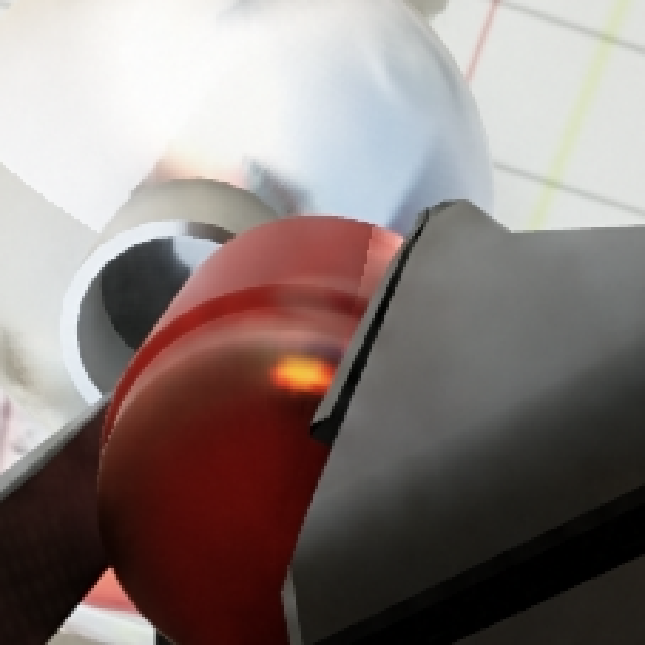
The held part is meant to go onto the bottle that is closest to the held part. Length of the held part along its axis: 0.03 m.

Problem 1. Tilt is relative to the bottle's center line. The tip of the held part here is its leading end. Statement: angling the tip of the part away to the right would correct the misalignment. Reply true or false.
false

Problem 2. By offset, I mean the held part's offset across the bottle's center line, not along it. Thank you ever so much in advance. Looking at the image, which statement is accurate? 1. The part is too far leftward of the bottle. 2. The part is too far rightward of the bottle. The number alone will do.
2

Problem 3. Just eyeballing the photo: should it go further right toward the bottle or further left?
It should go further left.

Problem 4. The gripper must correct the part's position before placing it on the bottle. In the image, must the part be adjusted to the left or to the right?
To the left
